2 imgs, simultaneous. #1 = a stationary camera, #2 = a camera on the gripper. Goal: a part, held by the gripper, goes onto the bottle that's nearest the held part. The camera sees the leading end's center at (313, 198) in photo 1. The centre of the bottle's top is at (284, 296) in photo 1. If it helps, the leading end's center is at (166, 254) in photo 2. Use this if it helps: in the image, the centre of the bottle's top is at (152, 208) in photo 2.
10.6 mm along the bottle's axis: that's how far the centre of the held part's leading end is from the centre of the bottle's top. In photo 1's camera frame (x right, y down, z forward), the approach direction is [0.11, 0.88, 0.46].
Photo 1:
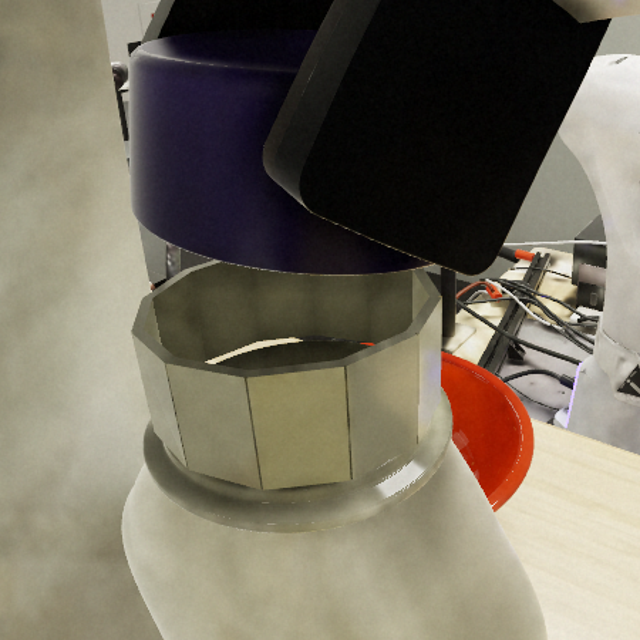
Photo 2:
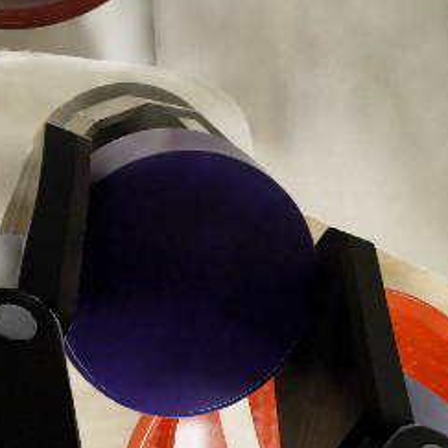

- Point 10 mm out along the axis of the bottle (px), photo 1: (275, 215)
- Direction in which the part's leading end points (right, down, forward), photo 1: [-0.02, 0.85, 0.53]
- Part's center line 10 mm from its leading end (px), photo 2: (177, 272)
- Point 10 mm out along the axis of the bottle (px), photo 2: (171, 220)
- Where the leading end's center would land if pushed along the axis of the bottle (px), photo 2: (147, 239)
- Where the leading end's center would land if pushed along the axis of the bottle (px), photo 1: (320, 282)

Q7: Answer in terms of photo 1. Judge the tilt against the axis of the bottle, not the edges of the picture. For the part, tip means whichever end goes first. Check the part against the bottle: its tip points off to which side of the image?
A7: Left

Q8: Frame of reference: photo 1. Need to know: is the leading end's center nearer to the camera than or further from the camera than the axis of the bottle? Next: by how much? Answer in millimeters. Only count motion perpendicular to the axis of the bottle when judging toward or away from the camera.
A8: 3.0 mm further

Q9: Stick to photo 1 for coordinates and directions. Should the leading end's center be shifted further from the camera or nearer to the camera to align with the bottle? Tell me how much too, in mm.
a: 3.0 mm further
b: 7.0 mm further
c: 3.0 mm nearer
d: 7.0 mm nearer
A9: c

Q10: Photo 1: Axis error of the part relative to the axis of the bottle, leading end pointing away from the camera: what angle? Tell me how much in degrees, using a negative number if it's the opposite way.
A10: 4

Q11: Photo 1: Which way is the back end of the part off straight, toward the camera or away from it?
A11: Toward the camera, by 4°.
